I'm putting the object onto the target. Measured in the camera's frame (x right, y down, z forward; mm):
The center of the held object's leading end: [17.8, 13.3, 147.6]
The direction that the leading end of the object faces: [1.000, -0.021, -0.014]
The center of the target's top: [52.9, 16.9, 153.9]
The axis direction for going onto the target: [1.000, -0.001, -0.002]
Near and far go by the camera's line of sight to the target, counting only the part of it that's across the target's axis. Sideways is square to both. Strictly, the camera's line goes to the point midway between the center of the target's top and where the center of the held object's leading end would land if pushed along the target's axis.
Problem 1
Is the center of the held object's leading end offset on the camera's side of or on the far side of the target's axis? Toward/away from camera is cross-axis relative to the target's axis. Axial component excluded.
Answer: camera's side
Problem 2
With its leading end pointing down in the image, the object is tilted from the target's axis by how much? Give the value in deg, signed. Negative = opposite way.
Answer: -1.1
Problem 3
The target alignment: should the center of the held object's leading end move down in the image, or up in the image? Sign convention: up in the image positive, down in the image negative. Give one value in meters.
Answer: -0.0030
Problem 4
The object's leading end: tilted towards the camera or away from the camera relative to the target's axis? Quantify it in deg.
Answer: towards, 0.8 deg
